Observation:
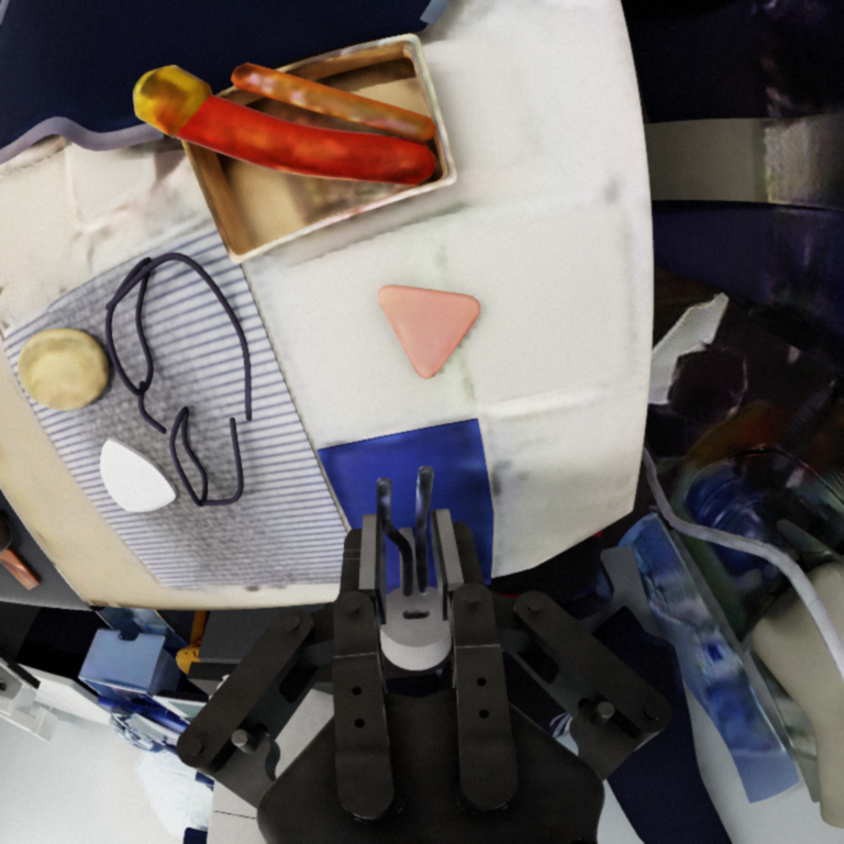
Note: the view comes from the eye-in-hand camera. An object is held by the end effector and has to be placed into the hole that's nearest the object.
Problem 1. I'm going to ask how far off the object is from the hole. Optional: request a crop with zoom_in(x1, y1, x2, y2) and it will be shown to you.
zoom_in(380, 550, 490, 660)
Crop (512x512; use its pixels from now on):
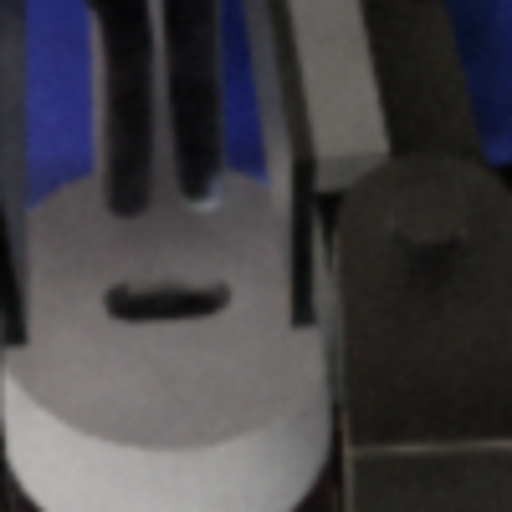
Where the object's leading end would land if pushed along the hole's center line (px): (165, 274)
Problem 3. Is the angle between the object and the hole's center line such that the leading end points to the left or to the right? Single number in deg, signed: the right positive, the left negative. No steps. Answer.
0
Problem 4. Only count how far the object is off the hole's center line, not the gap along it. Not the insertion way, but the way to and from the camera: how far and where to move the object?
3.1 mm closer to the camera
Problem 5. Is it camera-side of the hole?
No.
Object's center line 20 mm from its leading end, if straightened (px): (165, 85)
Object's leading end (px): (165, 206)
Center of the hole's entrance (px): (166, 298)
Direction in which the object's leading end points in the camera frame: [0.00, 0.85, 0.53]
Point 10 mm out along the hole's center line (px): (166, 247)
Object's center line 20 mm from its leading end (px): (164, 84)
